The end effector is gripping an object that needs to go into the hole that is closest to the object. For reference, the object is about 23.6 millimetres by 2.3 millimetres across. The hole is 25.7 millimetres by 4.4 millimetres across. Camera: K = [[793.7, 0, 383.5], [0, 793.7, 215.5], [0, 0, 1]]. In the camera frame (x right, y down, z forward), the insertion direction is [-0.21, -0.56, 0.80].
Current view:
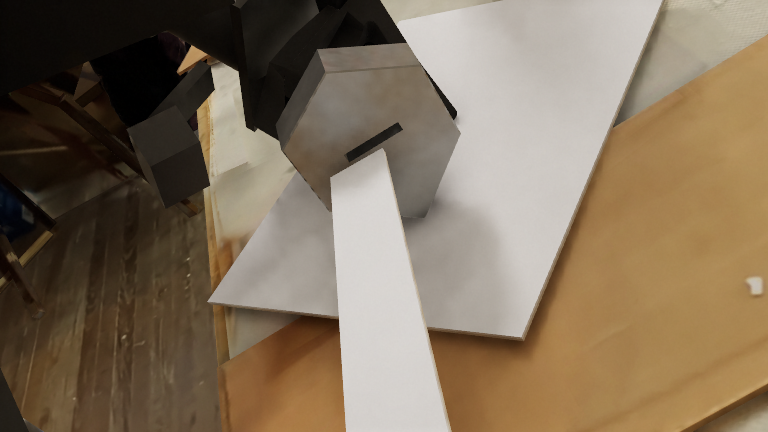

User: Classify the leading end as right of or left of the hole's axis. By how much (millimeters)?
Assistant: Left, 9.1 mm
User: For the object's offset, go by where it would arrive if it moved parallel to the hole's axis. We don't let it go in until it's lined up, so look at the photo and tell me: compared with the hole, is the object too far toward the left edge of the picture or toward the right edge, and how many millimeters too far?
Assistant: Toward the left edge, 9.1 mm
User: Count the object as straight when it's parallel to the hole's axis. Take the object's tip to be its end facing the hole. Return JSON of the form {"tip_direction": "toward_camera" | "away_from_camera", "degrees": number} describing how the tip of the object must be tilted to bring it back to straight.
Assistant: {"tip_direction": "toward_camera", "degrees": 11}
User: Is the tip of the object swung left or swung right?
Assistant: It's swung right.
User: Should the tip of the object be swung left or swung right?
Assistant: It should be swung left.
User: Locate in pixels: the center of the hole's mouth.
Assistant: (373, 142)
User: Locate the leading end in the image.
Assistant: (357, 165)
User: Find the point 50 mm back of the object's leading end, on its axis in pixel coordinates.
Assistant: (366, 222)
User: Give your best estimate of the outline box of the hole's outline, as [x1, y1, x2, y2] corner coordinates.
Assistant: [343, 121, 403, 162]
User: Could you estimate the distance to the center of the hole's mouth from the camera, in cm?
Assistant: 32.1 cm
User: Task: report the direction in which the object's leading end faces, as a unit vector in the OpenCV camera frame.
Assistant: [-0.09, -0.44, 0.90]
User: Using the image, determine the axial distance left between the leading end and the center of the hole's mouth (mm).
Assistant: 13.1 mm
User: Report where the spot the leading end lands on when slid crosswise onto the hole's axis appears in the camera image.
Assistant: (380, 158)
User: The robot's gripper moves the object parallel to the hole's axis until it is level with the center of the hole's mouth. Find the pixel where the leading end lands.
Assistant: (351, 148)
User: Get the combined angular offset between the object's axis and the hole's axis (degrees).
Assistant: 12°
